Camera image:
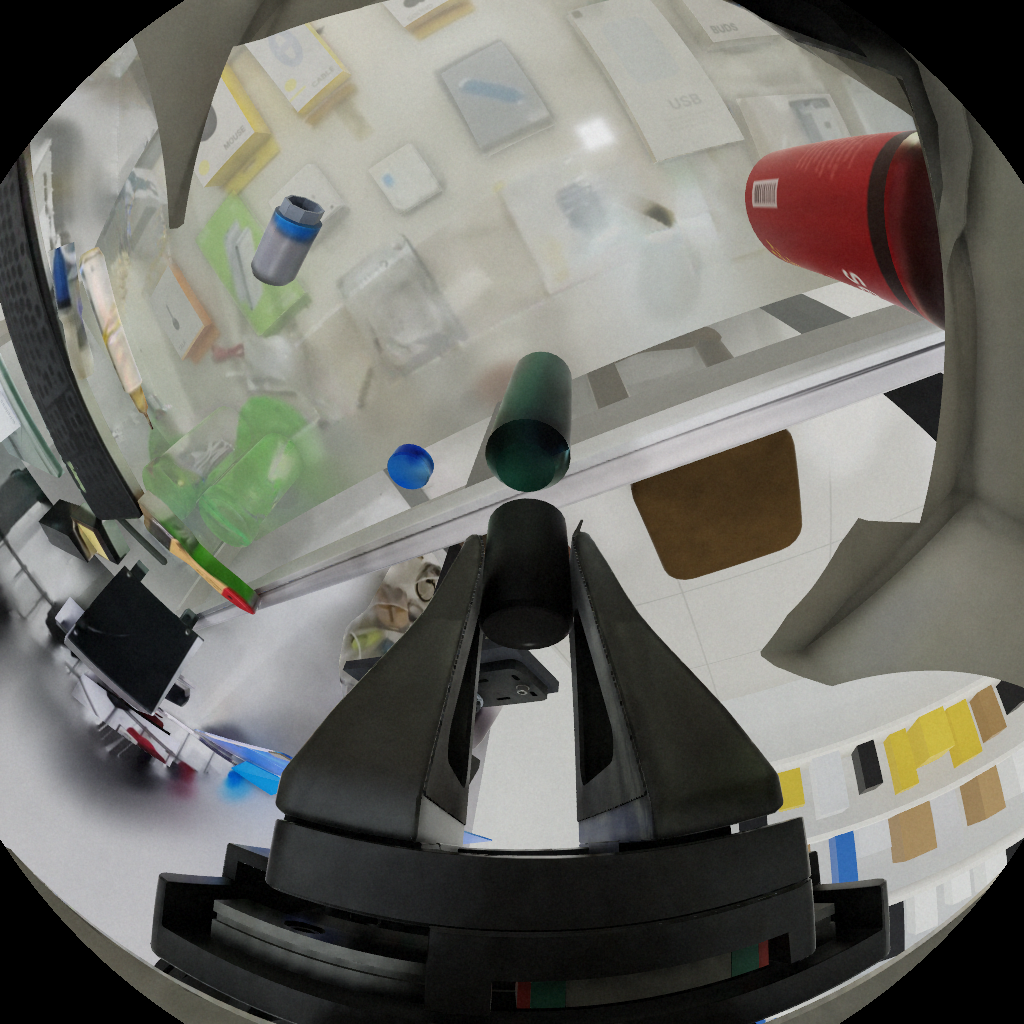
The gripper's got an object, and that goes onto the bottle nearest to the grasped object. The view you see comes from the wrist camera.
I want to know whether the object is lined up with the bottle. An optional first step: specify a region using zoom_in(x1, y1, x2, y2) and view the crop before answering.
zoom_in(440, 360, 730, 650)
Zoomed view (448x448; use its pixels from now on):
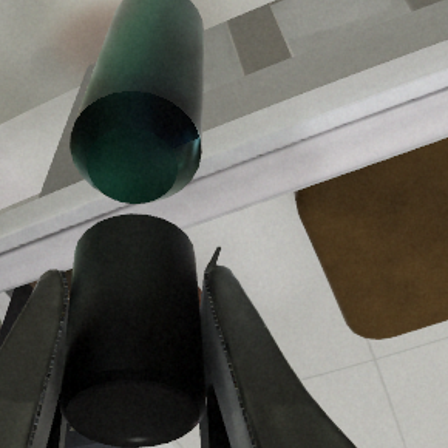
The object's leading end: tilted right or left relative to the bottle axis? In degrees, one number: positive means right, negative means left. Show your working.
Leading end at [134, 259]
30 mm back along its center line: [132, 408]
If it were straight, that would be at [112, 400]
The difference has a component of 21.8 px right
At about 7.06 px/mm, that's 21.8 / 7.06 = 3.1 mm
Its rear end leans asin(3.1 / 30) = 6° that way, so its leading end points left
Answer: -6
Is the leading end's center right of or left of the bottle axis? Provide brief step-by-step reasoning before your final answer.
Leading end at [134, 259], bottle at [131, 167]
Gap along the axis ≈ 27.6 mm
Pushed straight on, it lands at [148, 170]
Its miss has a component of 16.7 px right
Scale that way ≈ 4.85 px/mm
Offset = 16.7 / 4.85 = 3.4 mm
Answer: right
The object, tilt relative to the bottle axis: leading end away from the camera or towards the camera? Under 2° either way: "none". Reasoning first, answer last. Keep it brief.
If it were straight, the object would be seen about 42° from end-on
It's seen about 45° from end-on
Its rear end leans 45 - 42 = 3° away from the camera, so its leading end points towards the camera
Answer: towards
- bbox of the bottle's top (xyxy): [83, 124, 181, 206]
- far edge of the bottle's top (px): [125, 206]
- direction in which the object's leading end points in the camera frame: [0.03, -0.68, 0.73]
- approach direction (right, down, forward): [0.13, -0.64, 0.76]
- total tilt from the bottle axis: 6°
